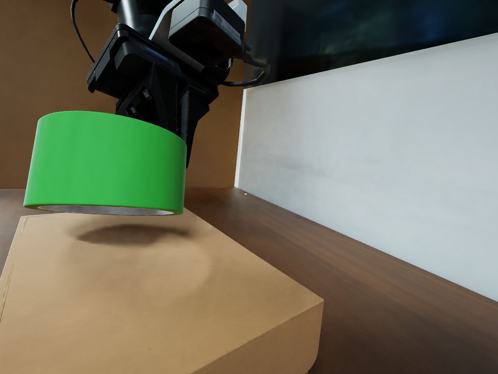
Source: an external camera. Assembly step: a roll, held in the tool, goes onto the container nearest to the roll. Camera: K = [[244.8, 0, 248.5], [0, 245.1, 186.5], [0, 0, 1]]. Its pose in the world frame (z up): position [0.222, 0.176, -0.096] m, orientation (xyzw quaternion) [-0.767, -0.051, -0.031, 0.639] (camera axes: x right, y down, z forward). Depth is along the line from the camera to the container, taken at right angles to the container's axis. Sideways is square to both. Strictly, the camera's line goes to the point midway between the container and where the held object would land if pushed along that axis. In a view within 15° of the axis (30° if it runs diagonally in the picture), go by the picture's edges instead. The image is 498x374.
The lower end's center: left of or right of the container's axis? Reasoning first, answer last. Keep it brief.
Lower end at (113, 211), container at (142, 249)
Gap along the axis ≈ 22.7 mm
Pushed straight on, it lands at (112, 243)
Its miss has a component of 30.2 px left
Scale that way ≈ 1.65 px/mm
Offset = 30.2 / 1.65 = 18.3 mm
Answer: Left
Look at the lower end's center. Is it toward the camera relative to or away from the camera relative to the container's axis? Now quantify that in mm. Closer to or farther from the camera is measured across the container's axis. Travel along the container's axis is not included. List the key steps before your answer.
Lower end at (113, 211), container at (142, 249)
Gap along the axis ≈ 22.7 mm
Pushed straight on, it lands at (112, 243)
Its miss has a component of 8.1 px away from the camera
Scale that way ≈ 0.63 px/mm
Offset = 8.1 / 0.63 = 12.9 mm
Answer: 12.9 mm away
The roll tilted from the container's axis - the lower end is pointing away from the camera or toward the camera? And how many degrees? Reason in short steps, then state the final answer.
If it were straight, the roll would be seen about 73° from end-on
It's seen about 94° from end-on
Its back end leans 94 - 73 = 21° away from the camera, so its lower end points toward the camera
Answer: 21° toward
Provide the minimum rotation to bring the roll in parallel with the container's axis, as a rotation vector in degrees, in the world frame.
[21, 6, 0]
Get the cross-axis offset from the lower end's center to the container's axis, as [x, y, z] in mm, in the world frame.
[22.1, -3.0, 0.0]
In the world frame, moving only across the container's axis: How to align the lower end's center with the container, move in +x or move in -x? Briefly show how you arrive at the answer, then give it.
Move right ≈ 18.2 mm, along [0.89, 0.46, 0.00]
Move away from the camera ≈ -12.9 mm, along [-0.46, 0.89, 0.00]
x: 18.2 × 0.89 + -12.9 × -0.46 = 22.1 mm
Answer: +x
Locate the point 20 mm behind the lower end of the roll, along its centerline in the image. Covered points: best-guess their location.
(116, 182)
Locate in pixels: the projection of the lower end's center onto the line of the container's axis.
(143, 216)
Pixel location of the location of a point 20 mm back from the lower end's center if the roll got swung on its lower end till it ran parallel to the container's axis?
(113, 182)
